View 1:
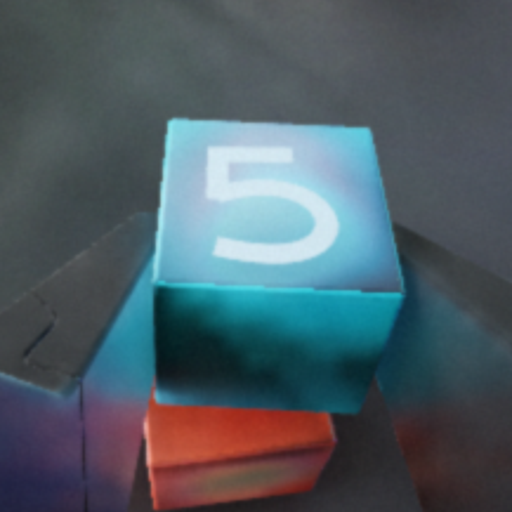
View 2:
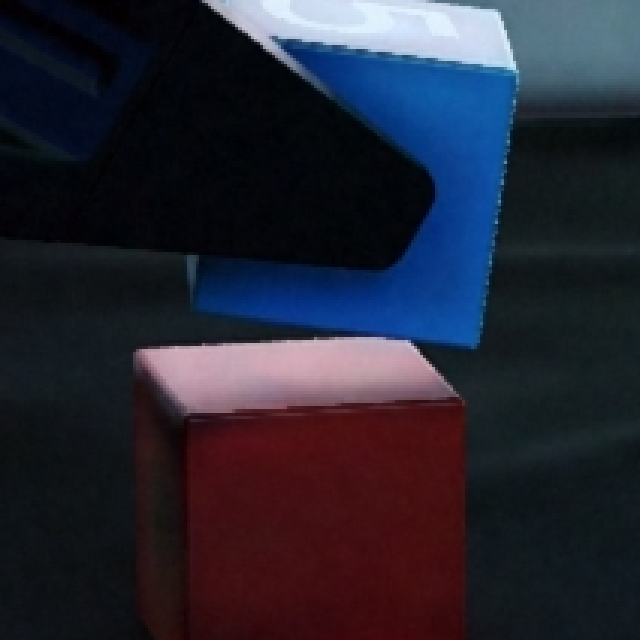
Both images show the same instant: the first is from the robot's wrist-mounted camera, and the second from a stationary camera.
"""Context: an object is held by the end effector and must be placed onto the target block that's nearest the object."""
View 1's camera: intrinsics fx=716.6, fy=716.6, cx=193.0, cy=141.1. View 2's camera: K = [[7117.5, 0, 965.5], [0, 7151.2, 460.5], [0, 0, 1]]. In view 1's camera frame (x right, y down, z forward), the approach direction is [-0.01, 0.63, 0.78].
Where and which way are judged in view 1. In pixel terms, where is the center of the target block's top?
(229, 362)
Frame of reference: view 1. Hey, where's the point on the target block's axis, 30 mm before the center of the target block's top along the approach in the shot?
(240, 275)
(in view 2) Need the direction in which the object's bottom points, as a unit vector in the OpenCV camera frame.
[-0.16, 0.95, 0.25]
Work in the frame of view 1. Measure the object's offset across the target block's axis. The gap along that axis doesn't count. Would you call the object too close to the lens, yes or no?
No
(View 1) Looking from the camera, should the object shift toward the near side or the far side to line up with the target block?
Near side
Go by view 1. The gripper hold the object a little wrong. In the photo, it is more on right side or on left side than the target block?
Right side
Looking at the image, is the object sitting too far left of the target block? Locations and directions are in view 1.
No
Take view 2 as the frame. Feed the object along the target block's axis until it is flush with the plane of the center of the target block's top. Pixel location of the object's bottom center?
(328, 380)
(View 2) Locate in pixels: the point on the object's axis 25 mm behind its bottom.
(361, 66)
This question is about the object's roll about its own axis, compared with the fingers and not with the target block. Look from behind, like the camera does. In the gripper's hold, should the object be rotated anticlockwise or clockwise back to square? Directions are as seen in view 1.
It should be rotated anticlockwise by 2 degrees.
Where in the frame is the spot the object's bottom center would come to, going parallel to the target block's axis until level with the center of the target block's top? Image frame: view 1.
(250, 345)
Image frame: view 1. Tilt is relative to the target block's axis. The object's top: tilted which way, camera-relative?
Away from the camera.
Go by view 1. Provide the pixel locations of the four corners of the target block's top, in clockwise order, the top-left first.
(133, 290), (299, 273), (340, 444), (146, 468)
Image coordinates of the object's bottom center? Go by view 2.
(328, 297)
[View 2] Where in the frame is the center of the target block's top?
(297, 372)
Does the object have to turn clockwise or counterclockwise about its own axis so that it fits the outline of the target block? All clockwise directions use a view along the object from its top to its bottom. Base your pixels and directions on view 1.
counterclockwise
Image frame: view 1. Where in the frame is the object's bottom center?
(254, 322)
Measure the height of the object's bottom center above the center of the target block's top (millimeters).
9 mm
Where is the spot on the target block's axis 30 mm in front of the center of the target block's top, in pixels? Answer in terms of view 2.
(296, 94)
